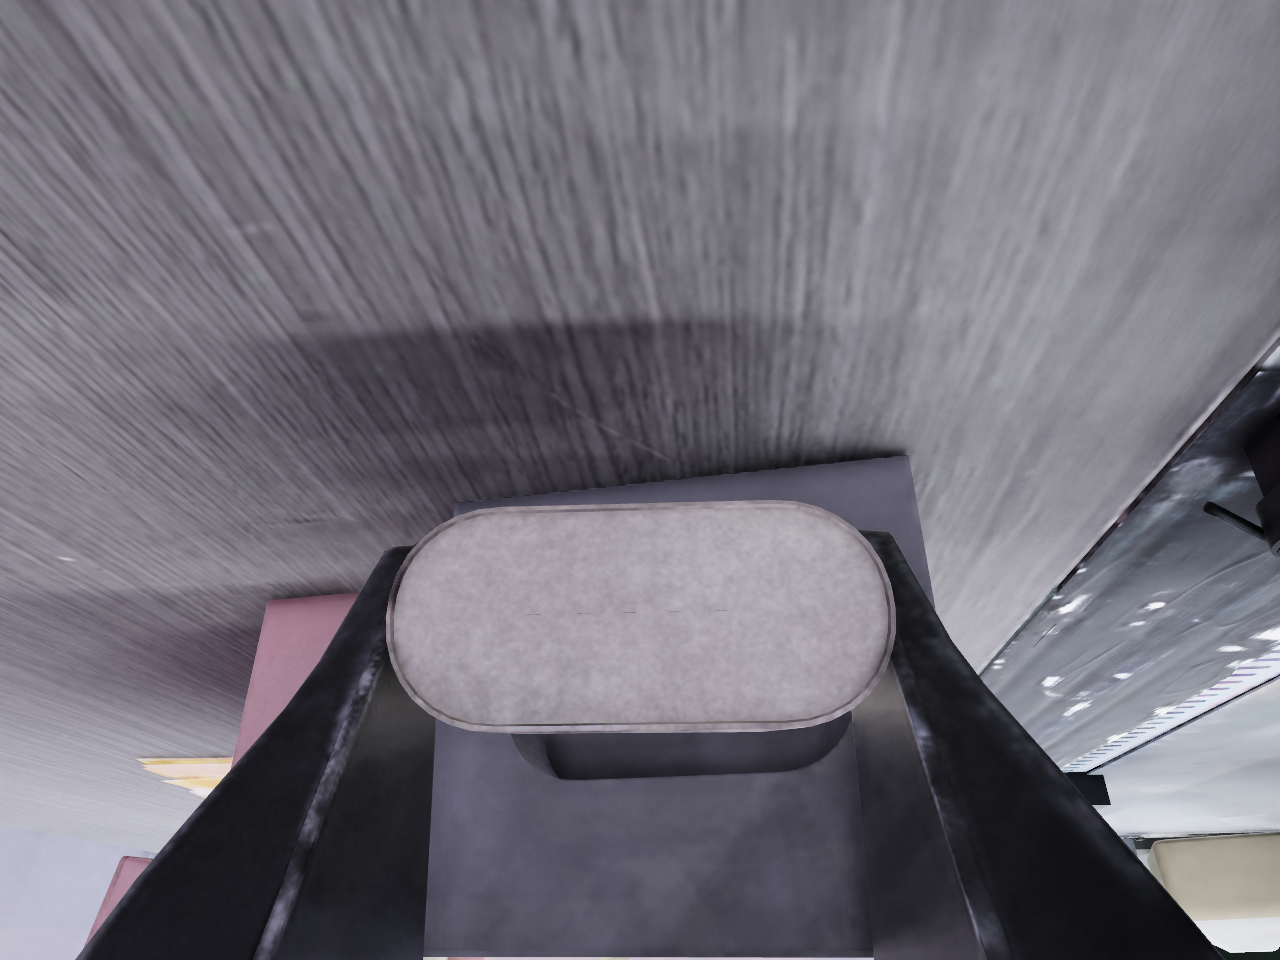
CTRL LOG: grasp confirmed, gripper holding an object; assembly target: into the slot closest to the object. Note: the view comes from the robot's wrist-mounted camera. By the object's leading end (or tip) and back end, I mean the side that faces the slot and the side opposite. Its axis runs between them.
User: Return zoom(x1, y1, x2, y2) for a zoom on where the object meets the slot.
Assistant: zoom(240, 240, 960, 960)
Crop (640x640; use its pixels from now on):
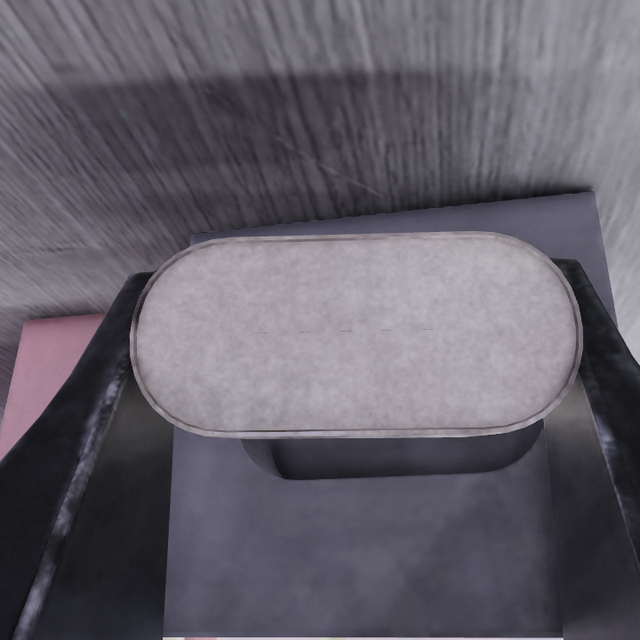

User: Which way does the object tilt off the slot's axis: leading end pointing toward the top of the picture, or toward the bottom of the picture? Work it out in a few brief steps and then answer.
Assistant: Leading end at (364, 359)
30 mm back along its center line: (356, 341)
If it were straight, that would be at (329, 306)
The difference has a component of 34.1 px toward the bottom of the picture
At about 5.37 px/mm, that's 34.1 / 5.37 = 6.4 mm
Its back end leans asin(6.4 / 30) = 12° that way, so its leading end points toward the top of the picture
Answer: Up

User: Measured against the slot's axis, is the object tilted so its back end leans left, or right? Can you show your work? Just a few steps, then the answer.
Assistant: Leading end at (364, 359)
30 mm back along its center line: (356, 341)
If it were straight, that would be at (329, 306)
The difference has a component of 26.3 px right
At about 5.55 px/mm, that's 26.3 / 5.55 = 4.7 mm
Its back end leans asin(4.7 / 30) = 9° that way, so its leading end points left
Answer: Right

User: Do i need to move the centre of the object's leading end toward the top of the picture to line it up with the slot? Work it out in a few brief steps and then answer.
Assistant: Leading end at (364, 359), slot at (385, 401)
Gap along the axis ≈ 24.1 mm
Pushed straight in, it lands at (385, 390)
Its miss has a component of 11.3 px toward the top of the picture
Scale that way ≈ 4.17 px/mm
Offset = 11.3 / 4.17 = 2.7 mm
Answer: No

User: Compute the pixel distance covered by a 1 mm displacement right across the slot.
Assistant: 4.2

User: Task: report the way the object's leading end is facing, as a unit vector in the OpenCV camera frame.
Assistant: [0.05, 0.29, 0.96]
